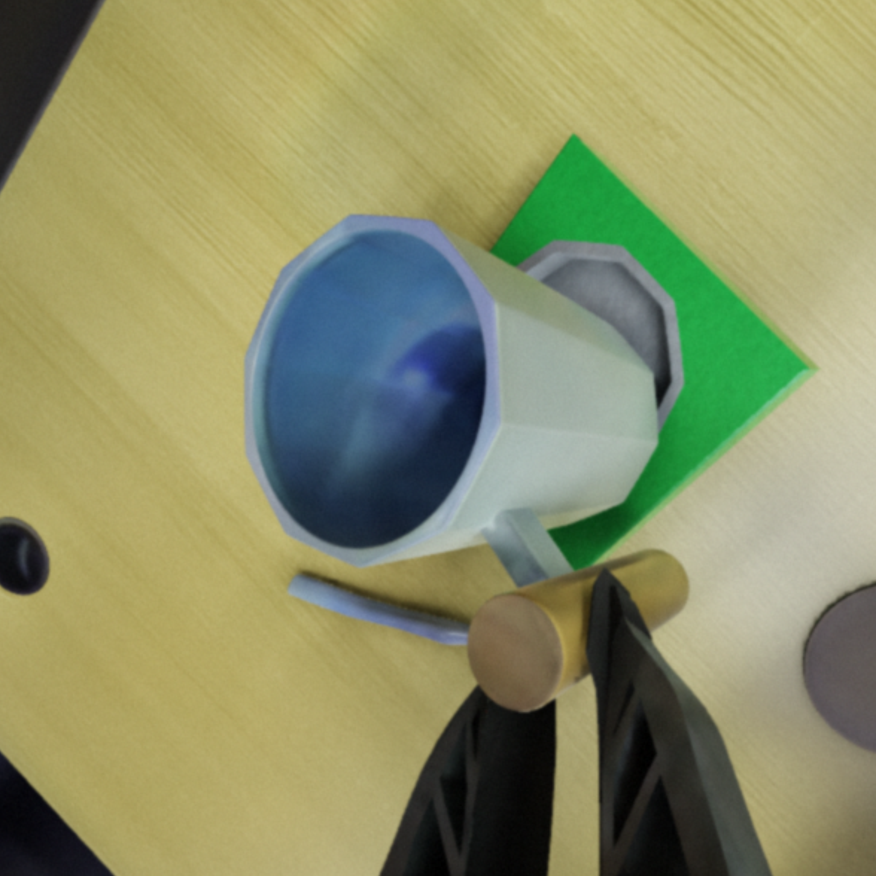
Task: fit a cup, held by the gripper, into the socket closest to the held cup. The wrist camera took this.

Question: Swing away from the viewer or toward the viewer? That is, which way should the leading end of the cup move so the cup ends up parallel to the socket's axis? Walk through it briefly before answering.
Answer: Leading end at (562, 419)
50 mm back along its center line: (487, 407)
If it were straight, that would be at (482, 431)
The difference has a component of 5.6 px toward the viewer
At about 2.52 px/mm, that's 5.6 / 2.52 = 2.2 mm
Its rear end leans asin(2.2 / 50) = 3° that way, so its leading end points away from the viewer
Answer: Toward
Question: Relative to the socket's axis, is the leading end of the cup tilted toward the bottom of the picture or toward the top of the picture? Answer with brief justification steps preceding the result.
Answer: Leading end at (562, 419)
50 mm back along its center line: (487, 407)
If it were straight, that would be at (482, 431)
The difference has a component of 23.7 px toward the top of the picture
At about 3.16 px/mm, that's 23.7 / 3.16 = 7.5 mm
Its rear end leans asin(7.5 / 50) = 9° that way, so its leading end points toward the bottom of the picture
Answer: Down
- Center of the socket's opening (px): (569, 362)
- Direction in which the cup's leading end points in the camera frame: [0.44, 0.05, 0.89]
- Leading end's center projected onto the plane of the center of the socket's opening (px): (573, 417)
